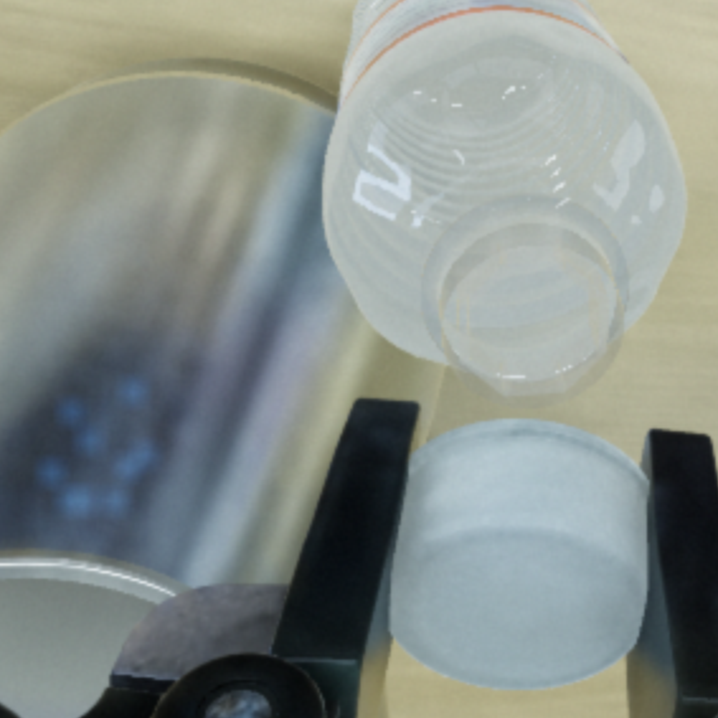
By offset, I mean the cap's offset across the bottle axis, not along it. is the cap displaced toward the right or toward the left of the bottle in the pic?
toward the left
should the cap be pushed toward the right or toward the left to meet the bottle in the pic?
toward the right
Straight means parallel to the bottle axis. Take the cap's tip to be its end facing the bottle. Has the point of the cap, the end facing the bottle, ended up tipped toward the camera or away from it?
Toward the camera
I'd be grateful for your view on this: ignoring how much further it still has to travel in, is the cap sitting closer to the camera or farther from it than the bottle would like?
farther
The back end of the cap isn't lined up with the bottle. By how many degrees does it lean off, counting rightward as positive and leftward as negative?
-10°
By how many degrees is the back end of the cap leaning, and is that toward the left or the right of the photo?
10°, toward the left.
